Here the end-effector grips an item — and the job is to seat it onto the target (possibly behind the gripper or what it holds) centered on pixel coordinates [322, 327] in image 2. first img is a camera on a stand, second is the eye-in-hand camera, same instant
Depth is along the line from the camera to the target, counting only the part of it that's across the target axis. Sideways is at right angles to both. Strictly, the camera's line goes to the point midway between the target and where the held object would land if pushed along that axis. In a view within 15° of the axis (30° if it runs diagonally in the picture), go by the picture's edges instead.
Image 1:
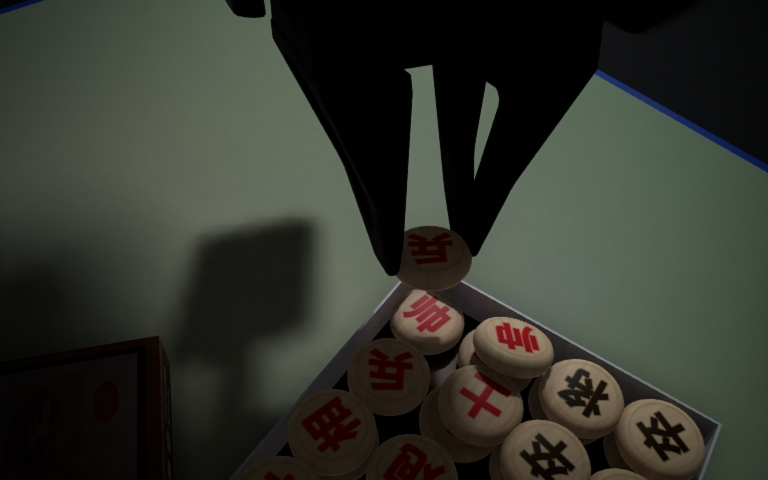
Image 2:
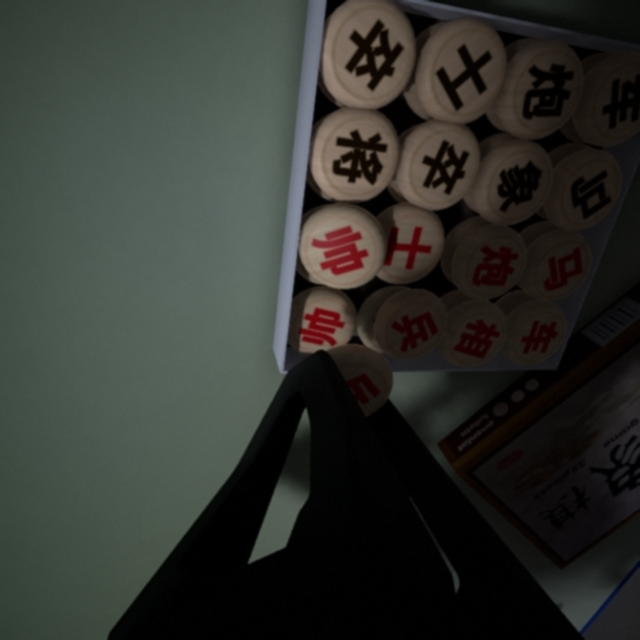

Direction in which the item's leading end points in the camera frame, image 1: [0.00, 0.76, 0.65]
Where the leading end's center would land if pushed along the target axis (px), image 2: (324, 332)
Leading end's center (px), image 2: (345, 374)
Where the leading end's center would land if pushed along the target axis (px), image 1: (421, 313)
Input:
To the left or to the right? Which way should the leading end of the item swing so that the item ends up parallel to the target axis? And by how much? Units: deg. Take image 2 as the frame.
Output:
Left, 9°
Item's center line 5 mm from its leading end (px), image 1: (430, 255)
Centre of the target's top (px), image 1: (428, 314)
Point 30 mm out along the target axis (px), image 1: (438, 261)
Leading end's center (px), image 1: (429, 266)
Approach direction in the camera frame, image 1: [-0.05, 0.65, 0.76]
